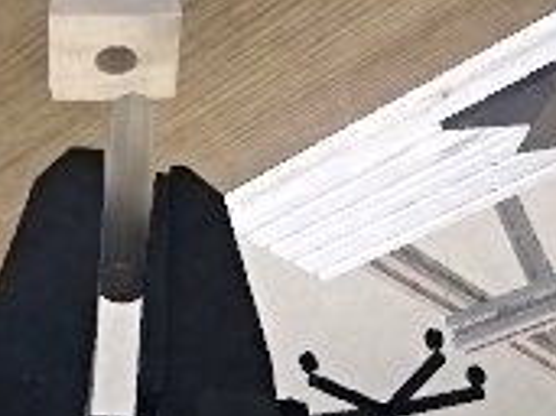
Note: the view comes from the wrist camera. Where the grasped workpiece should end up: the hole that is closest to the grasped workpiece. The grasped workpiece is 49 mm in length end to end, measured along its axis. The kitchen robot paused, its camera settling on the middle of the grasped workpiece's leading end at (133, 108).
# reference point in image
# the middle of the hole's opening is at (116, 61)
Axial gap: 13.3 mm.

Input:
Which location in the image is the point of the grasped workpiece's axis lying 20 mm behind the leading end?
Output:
(129, 168)

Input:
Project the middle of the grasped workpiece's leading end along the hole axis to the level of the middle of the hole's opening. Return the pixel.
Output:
(131, 63)

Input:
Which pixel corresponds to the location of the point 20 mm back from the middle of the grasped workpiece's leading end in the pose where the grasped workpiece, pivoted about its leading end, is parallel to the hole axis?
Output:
(138, 188)

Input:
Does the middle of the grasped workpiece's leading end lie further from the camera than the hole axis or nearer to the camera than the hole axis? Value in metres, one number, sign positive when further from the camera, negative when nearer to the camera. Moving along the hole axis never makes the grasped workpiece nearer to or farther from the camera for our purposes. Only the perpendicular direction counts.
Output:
0.001

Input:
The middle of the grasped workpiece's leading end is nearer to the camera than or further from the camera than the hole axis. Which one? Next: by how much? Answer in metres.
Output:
0.001 m further

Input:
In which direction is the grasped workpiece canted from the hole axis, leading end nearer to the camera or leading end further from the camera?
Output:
further

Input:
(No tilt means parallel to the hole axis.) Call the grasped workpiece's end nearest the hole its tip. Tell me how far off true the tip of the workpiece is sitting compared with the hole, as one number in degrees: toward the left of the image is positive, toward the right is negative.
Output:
-4°

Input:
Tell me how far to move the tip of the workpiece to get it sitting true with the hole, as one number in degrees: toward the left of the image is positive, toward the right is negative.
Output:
4°

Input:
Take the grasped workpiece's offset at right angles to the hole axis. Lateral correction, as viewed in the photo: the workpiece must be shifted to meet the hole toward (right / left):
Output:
Left

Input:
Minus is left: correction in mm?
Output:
-3 mm
